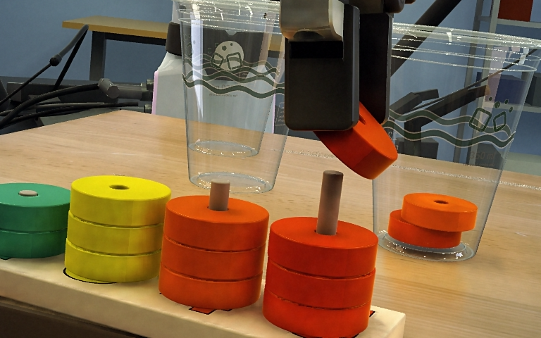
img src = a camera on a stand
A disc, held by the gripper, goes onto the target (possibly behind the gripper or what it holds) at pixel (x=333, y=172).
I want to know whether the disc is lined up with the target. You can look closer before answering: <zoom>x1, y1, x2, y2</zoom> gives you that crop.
<zoom>270, 60, 400, 190</zoom>
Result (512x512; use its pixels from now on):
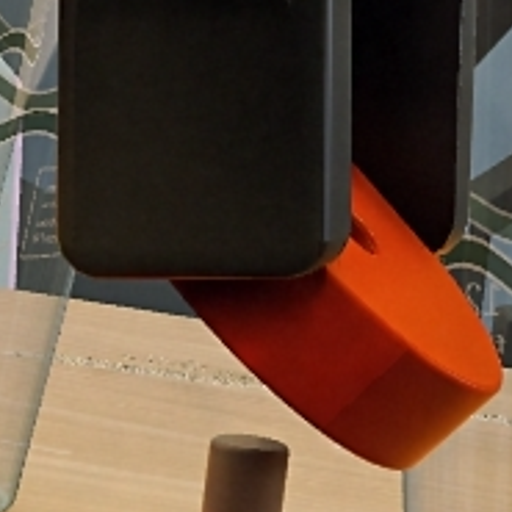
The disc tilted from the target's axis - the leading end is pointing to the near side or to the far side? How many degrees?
far side, 8°
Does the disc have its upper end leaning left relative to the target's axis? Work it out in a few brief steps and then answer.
Leading end at x=259, y=303
10 mm back along its center line: x=347, y=221
If it were straight, that would be at x=274, y=183
The difference has a component of 77.3 px right
At about 12.35 px/mm, that's 77.3 / 12.35 = 6.3 mm
Its upper end leans asin(6.3 / 10) = 39° that way, so its leading end points left
Answer: no
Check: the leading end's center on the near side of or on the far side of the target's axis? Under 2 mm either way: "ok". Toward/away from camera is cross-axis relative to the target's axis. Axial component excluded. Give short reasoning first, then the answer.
Leading end at x=259, y=303, target at x=250, y=441
Gap along the axis ≈ 13.0 mm
Pushed straight on, it lands at x=240, y=458
Its miss has a component of 18.4 px to the near side
Scale that way ≈ 2.36 px/mm
Offset = 18.4 / 2.36 = 7.8 mm
Answer: near side
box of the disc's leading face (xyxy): [99, 138, 415, 474]
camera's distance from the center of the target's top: 30.7 cm
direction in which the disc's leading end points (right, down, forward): [-0.69, 0.65, 0.31]
